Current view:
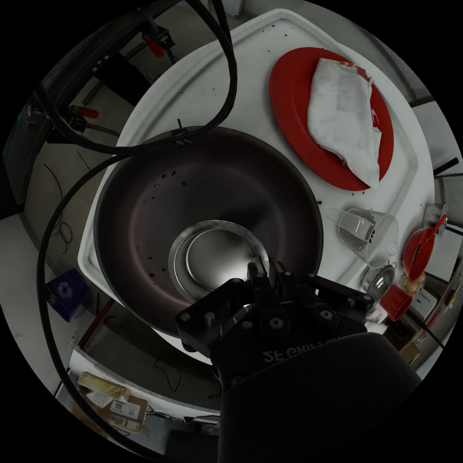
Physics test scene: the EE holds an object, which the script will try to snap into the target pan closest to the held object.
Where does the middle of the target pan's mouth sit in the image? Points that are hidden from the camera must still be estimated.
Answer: x=199, y=267

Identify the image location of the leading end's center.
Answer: x=220, y=261

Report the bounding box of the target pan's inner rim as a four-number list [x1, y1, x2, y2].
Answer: [96, 130, 319, 341]

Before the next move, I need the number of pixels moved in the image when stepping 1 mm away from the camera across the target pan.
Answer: 0.7

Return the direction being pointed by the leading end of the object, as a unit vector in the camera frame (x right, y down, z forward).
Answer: [0.05, -0.23, 0.97]

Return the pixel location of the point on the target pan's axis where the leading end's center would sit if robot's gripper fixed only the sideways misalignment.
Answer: x=199, y=269

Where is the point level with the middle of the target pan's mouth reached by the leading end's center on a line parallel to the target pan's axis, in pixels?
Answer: x=220, y=259

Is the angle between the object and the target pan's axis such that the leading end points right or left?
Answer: right

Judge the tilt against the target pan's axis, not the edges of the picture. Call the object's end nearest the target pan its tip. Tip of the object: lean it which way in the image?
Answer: Left

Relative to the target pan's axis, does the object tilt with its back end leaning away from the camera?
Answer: no

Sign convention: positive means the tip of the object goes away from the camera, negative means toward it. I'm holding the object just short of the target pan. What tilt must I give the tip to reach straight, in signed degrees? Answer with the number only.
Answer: -4

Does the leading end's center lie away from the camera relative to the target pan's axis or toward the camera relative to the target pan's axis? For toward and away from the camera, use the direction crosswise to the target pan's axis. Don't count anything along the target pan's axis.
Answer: toward

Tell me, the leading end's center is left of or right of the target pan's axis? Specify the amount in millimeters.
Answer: 21.8 mm right

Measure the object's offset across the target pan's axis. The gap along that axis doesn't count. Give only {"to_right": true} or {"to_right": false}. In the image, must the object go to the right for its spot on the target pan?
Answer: {"to_right": false}
